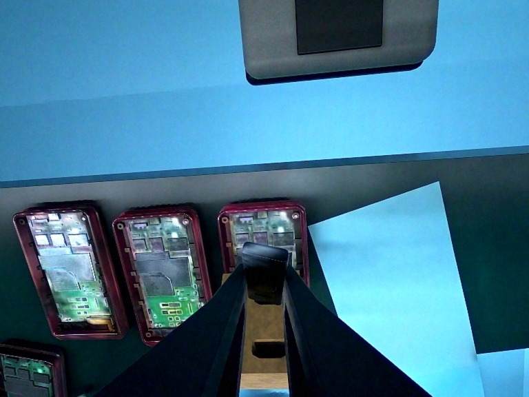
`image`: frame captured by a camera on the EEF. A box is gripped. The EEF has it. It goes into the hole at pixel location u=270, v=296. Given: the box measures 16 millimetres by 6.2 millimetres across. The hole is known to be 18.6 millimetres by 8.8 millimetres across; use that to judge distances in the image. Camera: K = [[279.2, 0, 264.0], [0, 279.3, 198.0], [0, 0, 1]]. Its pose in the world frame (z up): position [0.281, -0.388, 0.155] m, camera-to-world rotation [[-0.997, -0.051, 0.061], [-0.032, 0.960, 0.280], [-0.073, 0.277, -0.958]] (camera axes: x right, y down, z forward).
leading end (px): [265, 297]
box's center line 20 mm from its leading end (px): [265, 280]
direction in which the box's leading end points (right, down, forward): [0.00, 0.62, 0.79]
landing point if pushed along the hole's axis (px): [271, 320]
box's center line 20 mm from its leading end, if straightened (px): [259, 276]

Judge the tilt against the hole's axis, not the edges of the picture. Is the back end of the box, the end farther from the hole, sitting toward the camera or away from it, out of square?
Toward the camera

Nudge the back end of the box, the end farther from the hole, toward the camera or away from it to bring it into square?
Away from it

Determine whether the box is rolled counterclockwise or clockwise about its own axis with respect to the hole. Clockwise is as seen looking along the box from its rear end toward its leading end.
clockwise

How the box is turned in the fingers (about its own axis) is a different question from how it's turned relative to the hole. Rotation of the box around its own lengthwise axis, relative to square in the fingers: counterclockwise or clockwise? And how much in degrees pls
clockwise, 13°

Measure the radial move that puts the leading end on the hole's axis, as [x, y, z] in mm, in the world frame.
[1.6, -6.4, -11.2]

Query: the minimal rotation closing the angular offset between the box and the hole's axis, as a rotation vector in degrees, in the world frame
[5, 4, 6]

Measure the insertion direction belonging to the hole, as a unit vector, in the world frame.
[-0.11, 0.86, -0.50]

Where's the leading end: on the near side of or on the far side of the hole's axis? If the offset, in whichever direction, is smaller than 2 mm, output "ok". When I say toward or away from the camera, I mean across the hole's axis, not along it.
near side

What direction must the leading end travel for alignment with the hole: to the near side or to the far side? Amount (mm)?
far side, 13 mm
